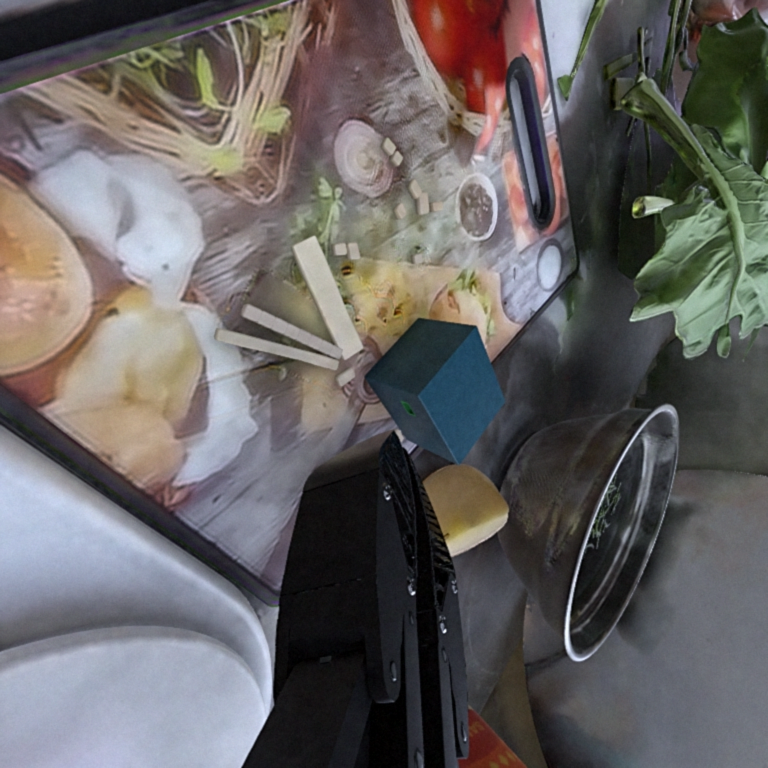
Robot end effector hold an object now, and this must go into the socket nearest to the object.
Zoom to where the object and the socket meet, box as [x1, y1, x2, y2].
[350, 370, 450, 470]
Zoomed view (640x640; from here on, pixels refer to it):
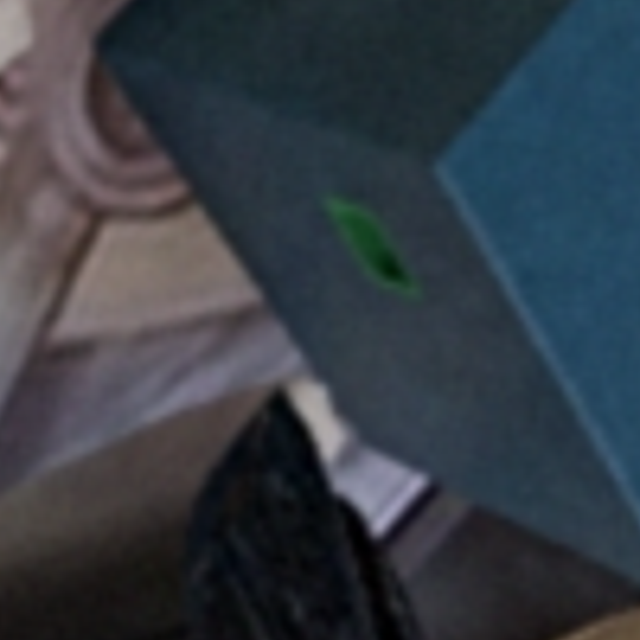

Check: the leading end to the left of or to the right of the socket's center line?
right

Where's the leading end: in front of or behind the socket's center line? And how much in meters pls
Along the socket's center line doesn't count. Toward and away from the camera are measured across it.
0.0020 m behind

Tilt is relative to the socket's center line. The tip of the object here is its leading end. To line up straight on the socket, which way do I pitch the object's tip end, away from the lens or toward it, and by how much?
Toward the lens, 7°

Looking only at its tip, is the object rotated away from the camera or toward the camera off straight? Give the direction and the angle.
Away from the camera, 7°

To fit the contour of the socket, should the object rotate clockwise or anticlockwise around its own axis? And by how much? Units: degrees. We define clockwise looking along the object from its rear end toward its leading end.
Can't tell exactly from this view: probably between 19 degrees clockwise and 11 degrees anticlockwise. A closer look or another angle would help.

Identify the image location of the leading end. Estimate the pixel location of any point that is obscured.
(315, 402)

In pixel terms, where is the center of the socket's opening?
(372, 247)

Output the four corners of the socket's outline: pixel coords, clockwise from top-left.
(329, 203), (371, 220), (415, 290), (373, 273)

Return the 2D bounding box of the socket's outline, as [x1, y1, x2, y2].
[329, 203, 415, 290]

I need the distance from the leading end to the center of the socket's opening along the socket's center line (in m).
0.0109

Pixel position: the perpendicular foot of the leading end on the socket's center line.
(278, 360)

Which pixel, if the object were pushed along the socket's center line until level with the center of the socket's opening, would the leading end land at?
(408, 289)
